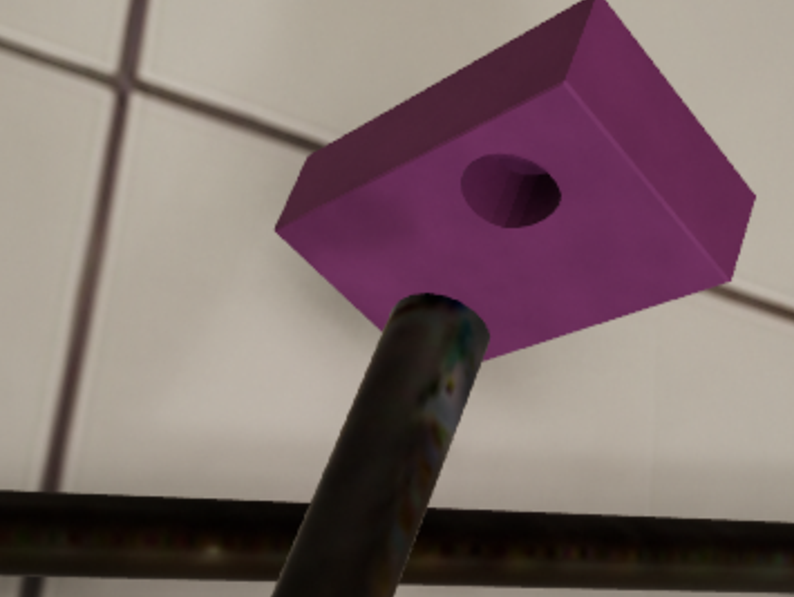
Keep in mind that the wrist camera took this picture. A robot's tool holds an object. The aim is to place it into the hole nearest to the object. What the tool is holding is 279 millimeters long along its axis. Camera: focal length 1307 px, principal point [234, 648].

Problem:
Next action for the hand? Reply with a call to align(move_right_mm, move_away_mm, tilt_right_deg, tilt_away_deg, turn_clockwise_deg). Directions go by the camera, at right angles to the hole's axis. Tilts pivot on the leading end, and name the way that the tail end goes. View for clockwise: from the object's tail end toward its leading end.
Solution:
align(3.0, 0.3, 0, 5, 0)
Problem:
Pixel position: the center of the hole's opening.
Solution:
[510, 192]
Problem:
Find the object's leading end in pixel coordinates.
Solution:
[439, 331]
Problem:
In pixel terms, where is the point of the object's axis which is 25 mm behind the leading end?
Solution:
[396, 437]
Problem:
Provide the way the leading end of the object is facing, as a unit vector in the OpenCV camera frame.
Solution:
[0.36, -0.83, 0.43]
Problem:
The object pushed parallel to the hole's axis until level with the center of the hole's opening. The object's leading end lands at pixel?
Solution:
[495, 186]
